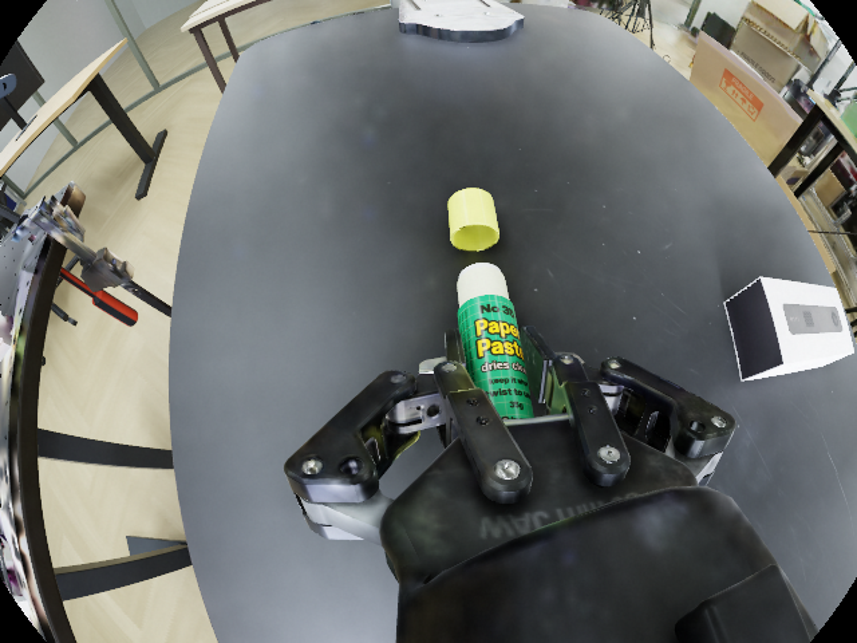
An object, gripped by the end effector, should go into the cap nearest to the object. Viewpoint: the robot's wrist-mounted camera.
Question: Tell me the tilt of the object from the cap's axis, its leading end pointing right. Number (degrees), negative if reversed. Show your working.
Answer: Leading end at (480, 277)
50 mm back along its center line: (491, 354)
If it were straight, that would be at (488, 363)
The difference has a component of 3.8 px right
At about 1.99 px/mm, that's 3.8 / 1.99 = 1.9 mm
Its rear end leans asin(1.9 / 50) = 2° that way, so its leading end points left
Answer: -2
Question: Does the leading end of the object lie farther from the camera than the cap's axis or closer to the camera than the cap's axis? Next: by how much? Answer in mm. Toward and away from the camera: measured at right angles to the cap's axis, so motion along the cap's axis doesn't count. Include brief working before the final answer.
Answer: Leading end at (480, 277), cap at (475, 238)
Gap along the axis ≈ 29.4 mm
Pushed straight in, it lands at (475, 234)
Its miss has a component of 3.4 px closer to the camera
Scale that way ≈ 0.92 px/mm
Offset = 3.4 / 0.92 = 3.7 mm
Answer: closer, 3.7 mm
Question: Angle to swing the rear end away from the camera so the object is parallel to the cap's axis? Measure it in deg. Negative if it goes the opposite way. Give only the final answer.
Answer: +13
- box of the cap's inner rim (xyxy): [453, 225, 497, 250]
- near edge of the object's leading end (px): (478, 262)
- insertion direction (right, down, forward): [-0.04, -0.93, 0.36]
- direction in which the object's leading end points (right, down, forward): [-0.03, -0.82, 0.56]
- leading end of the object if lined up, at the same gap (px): (480, 280)
